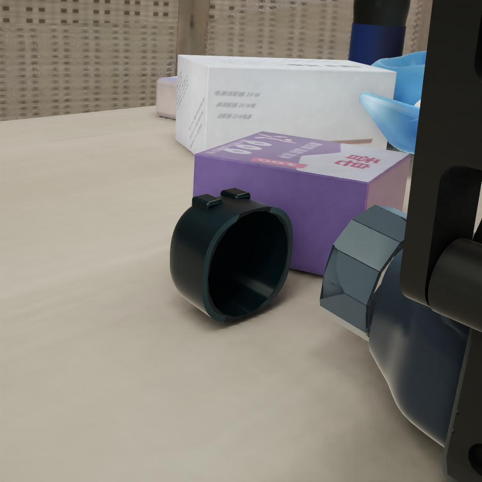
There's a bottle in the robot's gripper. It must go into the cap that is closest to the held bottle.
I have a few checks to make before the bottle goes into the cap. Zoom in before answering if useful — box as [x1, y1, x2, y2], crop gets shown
[150, 70, 420, 340]
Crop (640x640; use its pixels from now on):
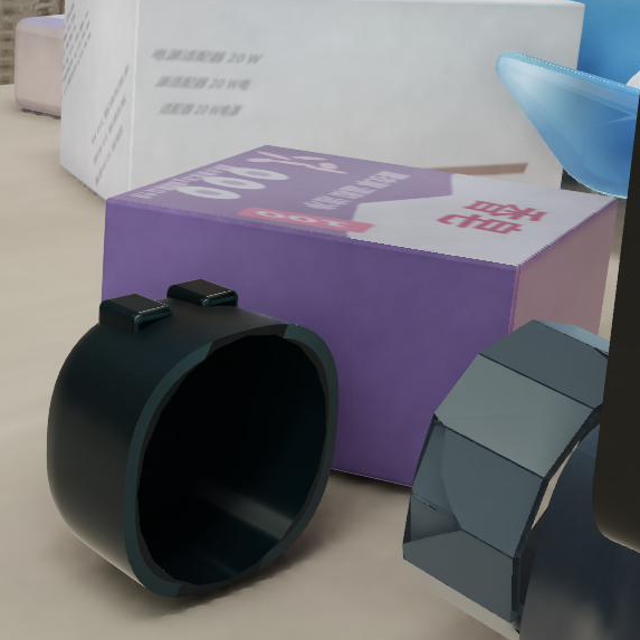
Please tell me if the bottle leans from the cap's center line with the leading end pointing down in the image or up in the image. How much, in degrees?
5 deg up
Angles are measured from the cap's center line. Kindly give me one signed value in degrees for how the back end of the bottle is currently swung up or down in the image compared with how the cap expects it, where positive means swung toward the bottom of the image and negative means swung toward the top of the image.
+5°
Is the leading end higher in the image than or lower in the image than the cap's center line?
higher
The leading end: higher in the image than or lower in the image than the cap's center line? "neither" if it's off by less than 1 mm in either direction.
higher
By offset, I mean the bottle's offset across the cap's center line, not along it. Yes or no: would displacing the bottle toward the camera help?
Yes
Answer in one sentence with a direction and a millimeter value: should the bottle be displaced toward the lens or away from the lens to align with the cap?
It should be displaced 1.4 mm toward the lens.
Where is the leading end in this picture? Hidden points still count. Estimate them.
(500, 457)
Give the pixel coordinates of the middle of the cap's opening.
(237, 461)
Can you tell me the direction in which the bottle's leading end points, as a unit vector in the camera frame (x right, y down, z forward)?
[-0.66, -0.38, 0.64]
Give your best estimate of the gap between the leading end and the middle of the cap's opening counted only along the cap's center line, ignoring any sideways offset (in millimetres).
35.5
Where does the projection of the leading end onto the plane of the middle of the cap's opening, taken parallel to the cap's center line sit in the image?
(283, 371)
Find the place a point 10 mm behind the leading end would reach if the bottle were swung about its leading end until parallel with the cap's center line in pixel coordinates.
(571, 486)
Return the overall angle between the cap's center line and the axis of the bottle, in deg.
5
